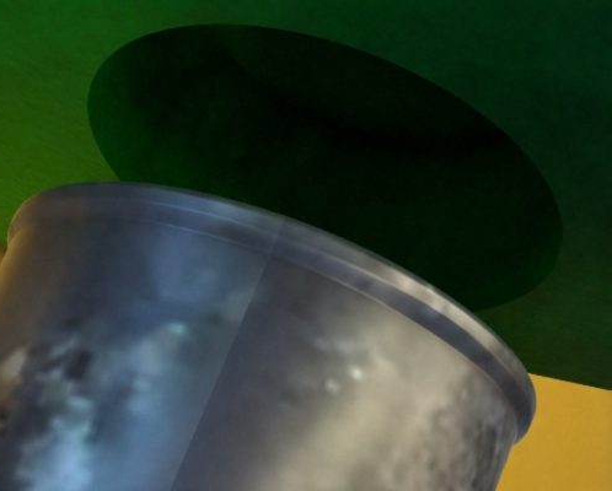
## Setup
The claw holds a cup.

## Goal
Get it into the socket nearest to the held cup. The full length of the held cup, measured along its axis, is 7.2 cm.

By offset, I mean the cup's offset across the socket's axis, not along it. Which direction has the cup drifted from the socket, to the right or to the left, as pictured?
It has drifted to the right.
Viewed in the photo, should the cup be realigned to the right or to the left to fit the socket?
Left
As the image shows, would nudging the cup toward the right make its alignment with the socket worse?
Yes
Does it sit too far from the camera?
No.
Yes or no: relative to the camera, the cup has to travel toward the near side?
No
